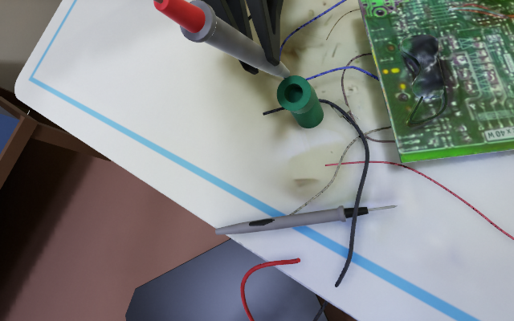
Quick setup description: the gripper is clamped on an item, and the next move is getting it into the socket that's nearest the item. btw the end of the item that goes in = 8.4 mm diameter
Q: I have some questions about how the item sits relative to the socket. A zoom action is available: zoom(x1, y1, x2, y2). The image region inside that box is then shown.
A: zoom(240, 30, 340, 130)
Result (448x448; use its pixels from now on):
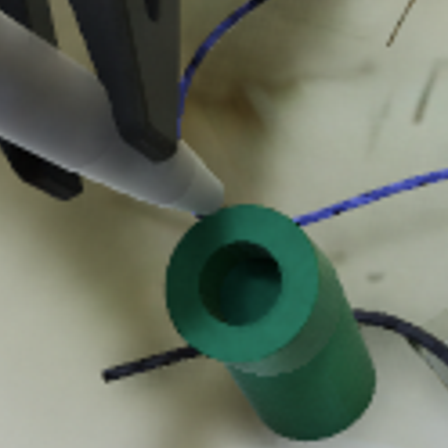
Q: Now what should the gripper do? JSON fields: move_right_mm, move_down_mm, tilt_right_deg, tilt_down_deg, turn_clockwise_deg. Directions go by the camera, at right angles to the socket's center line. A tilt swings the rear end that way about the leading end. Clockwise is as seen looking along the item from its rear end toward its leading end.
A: {"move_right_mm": 4.2, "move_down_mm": 13.4, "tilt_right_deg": 1, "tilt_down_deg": -3, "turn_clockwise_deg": 0}
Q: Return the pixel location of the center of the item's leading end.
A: (207, 196)
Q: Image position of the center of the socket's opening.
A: (239, 283)
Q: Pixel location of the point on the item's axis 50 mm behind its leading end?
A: (102, 135)
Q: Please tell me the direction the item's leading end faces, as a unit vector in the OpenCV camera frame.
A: [0.36, -0.12, 0.93]
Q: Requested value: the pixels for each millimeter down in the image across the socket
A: 6.0
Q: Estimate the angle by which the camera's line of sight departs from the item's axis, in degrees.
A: 18°
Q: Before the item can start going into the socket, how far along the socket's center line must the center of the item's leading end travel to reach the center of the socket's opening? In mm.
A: 6.0 mm
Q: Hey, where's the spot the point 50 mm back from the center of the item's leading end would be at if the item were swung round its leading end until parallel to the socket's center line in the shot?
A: (111, 113)
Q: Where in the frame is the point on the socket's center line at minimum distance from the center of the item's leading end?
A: (231, 278)
